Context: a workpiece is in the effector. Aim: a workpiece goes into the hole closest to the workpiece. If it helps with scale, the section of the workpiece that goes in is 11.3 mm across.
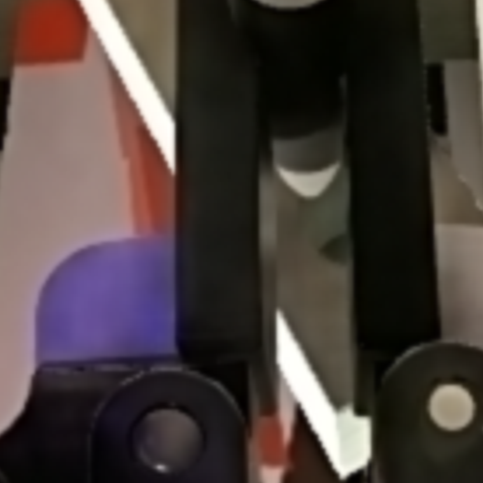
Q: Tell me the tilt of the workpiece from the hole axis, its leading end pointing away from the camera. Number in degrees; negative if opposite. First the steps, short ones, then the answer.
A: If it were straight, the workpiece would be seen about 20° from end-on
It's seen about 20° from end-on
Its tail end leans 20 - 20 = 0°
Answer: 0
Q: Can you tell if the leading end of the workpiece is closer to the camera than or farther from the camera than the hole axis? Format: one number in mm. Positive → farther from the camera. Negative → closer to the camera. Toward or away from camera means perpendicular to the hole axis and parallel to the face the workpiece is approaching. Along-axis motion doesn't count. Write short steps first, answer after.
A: Leading end at (309, 182), hole at (359, 209)
Gap along the axis ≈ 25.0 mm
Pushed straight in, it lands at (316, 247)
Its miss has a component of 35.6 px closer to the camera
Scale that way ≈ 7.21 px/mm
Offset = 35.6 / 7.21 = 4.9 mm
Answer: -4.9
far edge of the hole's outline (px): (355, 152)
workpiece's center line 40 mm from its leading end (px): (296, 35)
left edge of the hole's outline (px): (297, 212)
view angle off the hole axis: 19°
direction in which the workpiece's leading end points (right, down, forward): [0.02, 0.38, 0.93]
